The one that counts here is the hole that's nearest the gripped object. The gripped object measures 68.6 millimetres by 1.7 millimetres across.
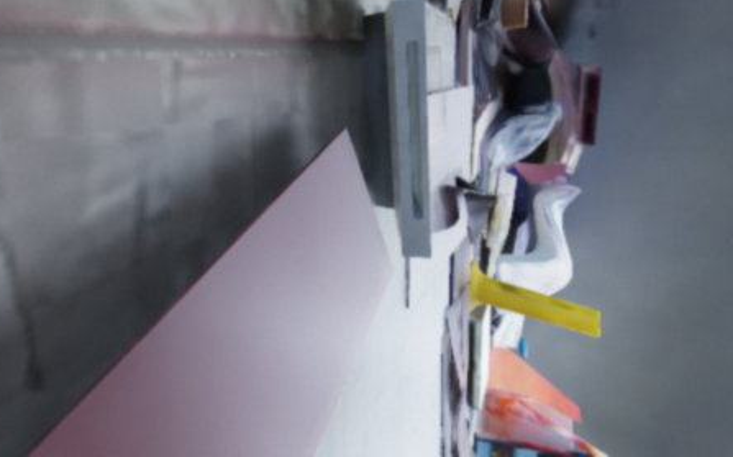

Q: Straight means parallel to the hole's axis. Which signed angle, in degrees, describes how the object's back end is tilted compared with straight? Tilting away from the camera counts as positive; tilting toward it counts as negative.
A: +9°
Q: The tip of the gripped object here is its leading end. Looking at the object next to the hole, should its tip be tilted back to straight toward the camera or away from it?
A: Its tip should be tilted back away from the camera.
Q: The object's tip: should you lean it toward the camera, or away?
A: away
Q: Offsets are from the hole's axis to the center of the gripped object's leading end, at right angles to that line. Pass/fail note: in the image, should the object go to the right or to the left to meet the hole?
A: To the right
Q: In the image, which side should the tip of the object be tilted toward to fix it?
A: Left
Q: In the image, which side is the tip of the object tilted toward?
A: Right
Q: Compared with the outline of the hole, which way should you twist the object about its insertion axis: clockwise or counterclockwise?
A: Twist it clockwise.
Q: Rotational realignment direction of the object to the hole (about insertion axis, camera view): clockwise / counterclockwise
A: clockwise
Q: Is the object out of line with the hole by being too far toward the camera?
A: No
